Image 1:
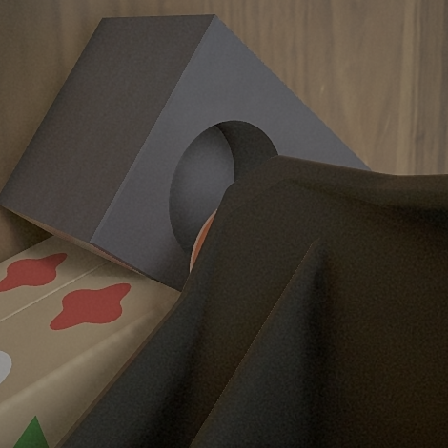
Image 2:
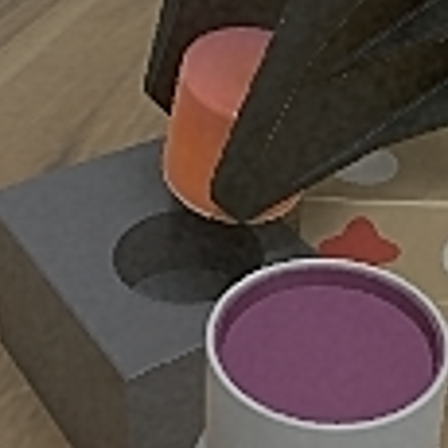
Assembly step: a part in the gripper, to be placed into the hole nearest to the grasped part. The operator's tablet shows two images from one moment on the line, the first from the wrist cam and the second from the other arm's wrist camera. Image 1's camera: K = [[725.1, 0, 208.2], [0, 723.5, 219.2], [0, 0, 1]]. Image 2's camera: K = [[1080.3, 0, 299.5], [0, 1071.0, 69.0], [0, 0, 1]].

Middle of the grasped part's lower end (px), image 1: [259, 266]
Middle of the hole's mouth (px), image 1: [229, 195]
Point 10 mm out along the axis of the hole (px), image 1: [265, 204]
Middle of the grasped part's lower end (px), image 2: [233, 170]
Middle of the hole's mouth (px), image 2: [188, 253]
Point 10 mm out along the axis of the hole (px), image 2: [188, 211]
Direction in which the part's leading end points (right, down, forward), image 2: [-0.21, 0.76, 0.61]
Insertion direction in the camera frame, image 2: [-0.04, 0.88, 0.48]
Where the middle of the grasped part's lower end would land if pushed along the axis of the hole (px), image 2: [232, 230]
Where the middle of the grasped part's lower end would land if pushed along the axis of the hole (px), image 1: [208, 248]
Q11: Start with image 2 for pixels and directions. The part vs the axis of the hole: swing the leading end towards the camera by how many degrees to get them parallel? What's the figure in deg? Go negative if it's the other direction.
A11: 11
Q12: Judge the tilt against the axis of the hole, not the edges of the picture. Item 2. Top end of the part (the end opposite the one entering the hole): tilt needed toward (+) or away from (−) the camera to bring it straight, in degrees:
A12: -11°
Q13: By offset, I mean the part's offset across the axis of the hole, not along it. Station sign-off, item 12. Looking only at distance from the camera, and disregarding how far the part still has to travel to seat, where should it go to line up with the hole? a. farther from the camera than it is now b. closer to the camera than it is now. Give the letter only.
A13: b
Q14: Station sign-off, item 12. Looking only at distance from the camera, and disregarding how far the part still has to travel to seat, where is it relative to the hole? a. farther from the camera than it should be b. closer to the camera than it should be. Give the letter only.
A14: a
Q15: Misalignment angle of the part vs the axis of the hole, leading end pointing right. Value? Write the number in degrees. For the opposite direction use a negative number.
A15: -9
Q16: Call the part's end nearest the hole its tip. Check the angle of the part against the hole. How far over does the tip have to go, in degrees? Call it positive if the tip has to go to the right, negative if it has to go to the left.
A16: +9°
